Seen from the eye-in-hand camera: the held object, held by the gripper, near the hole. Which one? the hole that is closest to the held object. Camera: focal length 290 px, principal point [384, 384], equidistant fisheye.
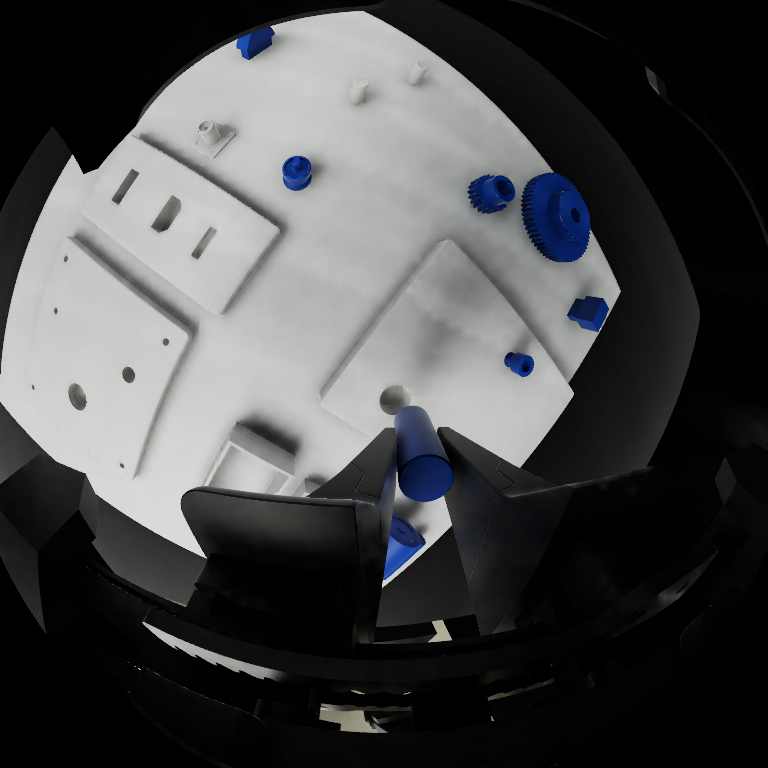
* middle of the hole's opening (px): [395, 400]
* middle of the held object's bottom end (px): [412, 422]
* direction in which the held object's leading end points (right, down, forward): [0.01, -0.20, 0.98]
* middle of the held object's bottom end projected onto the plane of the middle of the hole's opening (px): [395, 401]
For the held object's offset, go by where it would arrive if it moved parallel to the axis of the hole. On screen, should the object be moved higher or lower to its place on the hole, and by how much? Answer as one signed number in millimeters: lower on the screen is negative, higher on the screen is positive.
+1 mm
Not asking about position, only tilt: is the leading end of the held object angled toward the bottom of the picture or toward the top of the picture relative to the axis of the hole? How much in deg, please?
down, 7°
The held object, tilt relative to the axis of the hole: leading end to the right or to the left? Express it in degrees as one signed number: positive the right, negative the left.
15
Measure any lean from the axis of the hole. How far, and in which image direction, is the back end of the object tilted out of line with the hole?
15° to the left
